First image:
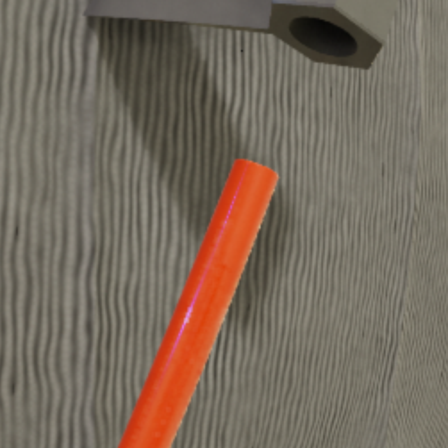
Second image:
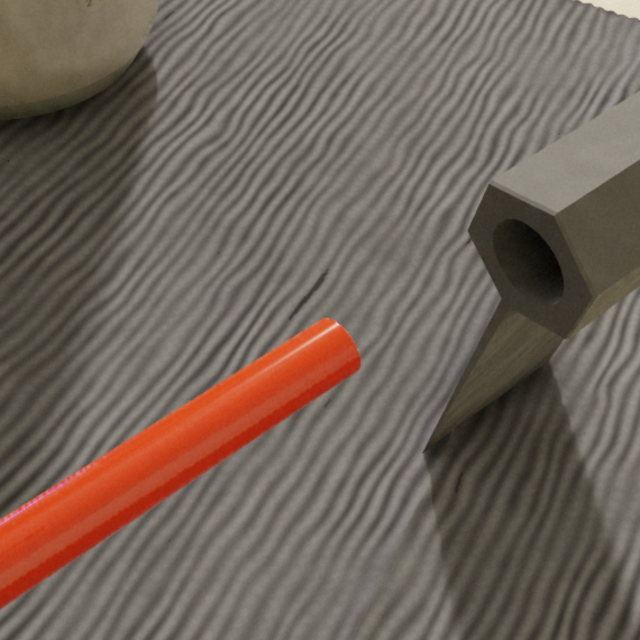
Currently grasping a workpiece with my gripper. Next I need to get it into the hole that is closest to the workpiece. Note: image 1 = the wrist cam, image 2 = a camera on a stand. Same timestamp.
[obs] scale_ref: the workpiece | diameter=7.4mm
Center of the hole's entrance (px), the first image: [322, 37]
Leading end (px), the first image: [256, 168]
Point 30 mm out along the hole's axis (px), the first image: [261, 195]
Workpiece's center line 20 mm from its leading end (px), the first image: [209, 288]
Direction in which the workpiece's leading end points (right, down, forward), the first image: [0.37, -0.90, 0.25]
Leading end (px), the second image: [340, 344]
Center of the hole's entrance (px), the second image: [527, 262]
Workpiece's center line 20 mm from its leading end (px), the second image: [194, 439]
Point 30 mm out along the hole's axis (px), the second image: [343, 386]
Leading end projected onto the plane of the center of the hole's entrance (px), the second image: [505, 238]
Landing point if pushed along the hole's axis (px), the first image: [313, 23]

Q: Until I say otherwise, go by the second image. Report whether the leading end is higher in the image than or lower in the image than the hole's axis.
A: Higher

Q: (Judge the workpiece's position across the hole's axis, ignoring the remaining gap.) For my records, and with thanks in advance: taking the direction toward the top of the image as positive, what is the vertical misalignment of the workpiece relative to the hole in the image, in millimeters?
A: +4 mm

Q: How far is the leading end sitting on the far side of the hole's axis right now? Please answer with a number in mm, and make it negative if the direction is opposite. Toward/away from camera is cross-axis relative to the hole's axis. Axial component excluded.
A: 1

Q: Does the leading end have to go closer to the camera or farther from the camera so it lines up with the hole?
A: Closer
